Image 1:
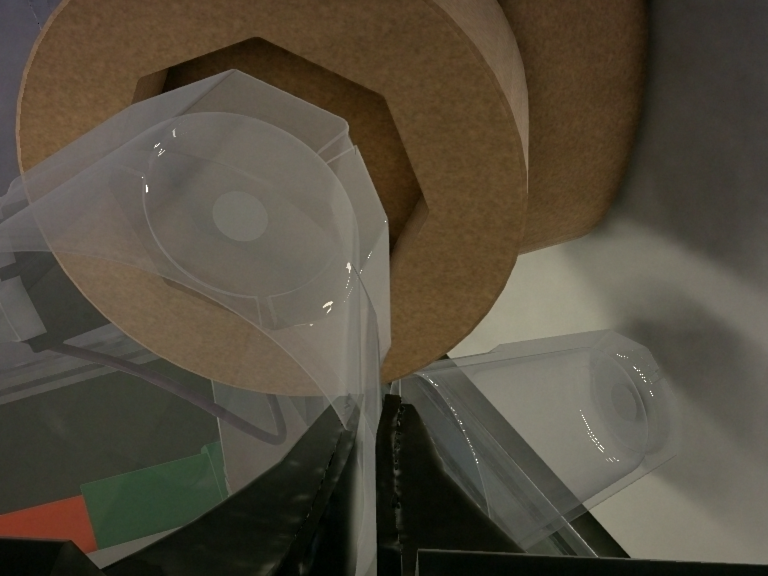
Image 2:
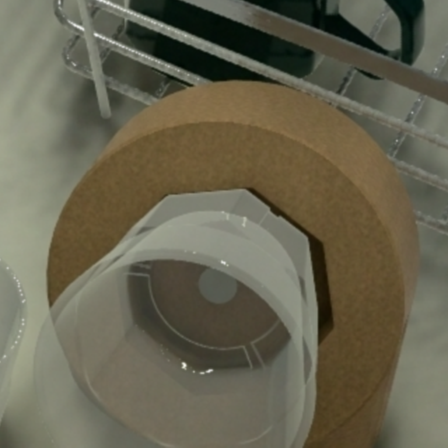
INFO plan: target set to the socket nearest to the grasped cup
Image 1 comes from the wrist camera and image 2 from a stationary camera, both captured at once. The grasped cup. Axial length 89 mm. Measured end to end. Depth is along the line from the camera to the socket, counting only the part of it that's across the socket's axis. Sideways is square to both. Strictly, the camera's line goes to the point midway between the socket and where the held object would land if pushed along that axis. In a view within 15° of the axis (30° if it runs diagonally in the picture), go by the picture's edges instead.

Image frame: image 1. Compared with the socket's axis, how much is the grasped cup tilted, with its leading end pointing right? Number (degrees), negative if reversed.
-1

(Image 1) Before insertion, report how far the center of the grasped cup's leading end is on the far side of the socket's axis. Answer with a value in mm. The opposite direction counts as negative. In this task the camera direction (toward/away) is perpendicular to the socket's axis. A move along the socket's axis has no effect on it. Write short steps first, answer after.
Image 1: leading end at (244, 208), socket at (265, 198)
Image 2: leading end at (219, 281), socket at (223, 293)
Let g be the gap along the axis, d the offset away from image 1's camera, and s the offset to the right in image 1
s ≈ -3.2 mm
In image 1 it looks 4.5 mm out along the axis: 0.53 g + 0.85 d + 0.01 s = 4.5
In image 2 it looks -2.8 mm across the axis (right is positive): -0.96 d - 0.28 s = -2.8
Solving: g = 2.4 mm, d = 3.8 mm
So: 3.8

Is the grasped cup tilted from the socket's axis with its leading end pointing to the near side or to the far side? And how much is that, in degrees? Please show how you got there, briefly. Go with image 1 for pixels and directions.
If it were straight, the grasped cup would be seen about 33° from end-on
It's seen about 31° from end-on
Its rear end leans 33 - 31 = 2° to the near side, so its leading end points to the far side
So: Far side, 2°
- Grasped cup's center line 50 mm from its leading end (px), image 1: (178, 334)
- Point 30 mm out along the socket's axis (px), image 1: (230, 267)
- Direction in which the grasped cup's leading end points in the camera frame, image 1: [0.11, -0.53, 0.84]
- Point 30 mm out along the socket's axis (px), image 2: (207, 324)
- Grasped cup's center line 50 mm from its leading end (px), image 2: (194, 337)
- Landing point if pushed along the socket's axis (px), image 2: (220, 278)
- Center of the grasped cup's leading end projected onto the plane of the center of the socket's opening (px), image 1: (246, 204)
